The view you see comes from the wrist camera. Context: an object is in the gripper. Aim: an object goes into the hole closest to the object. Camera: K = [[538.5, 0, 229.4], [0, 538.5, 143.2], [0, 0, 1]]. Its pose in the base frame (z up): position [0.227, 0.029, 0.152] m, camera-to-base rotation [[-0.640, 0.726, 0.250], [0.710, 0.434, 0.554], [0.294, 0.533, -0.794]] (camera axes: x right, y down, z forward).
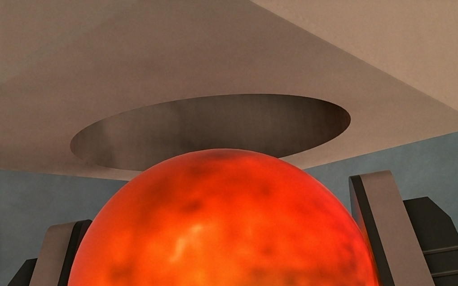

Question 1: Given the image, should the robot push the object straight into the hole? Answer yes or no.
No. Tilt the object's tail end 3 degrees left and 13 degrees towards the camera, pivoting on its leading end. Shift the object 2 mm right and 14 mm away from the camera. Then push it straight in.

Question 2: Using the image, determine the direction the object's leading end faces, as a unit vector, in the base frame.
[-0.61, -0.53, -0.59]

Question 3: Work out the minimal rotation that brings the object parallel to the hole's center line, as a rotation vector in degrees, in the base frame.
[10, -7, -5]

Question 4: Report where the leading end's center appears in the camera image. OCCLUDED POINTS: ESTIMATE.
(201, 150)

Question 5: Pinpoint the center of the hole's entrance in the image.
(212, 141)

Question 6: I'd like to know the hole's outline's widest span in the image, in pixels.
282

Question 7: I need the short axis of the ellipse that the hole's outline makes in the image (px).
73

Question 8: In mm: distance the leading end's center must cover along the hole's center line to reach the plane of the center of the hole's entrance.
5 mm

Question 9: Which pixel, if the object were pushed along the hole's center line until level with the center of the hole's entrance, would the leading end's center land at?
(198, 121)

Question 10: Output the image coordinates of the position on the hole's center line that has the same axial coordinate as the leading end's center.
(215, 167)
